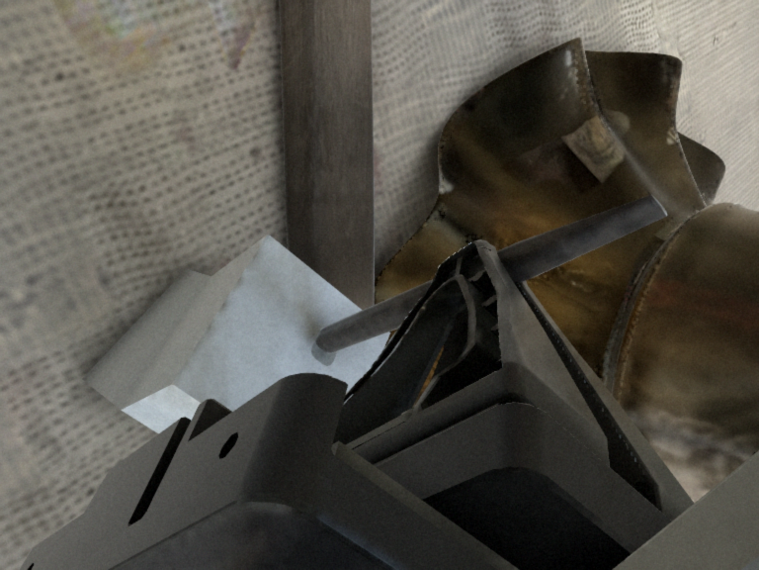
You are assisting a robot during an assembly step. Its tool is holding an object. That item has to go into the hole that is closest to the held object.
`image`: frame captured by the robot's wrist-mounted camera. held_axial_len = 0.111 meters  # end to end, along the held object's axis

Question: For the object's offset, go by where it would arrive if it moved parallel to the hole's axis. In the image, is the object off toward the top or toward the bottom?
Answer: Top
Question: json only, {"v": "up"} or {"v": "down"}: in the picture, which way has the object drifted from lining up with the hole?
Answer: {"v": "up"}
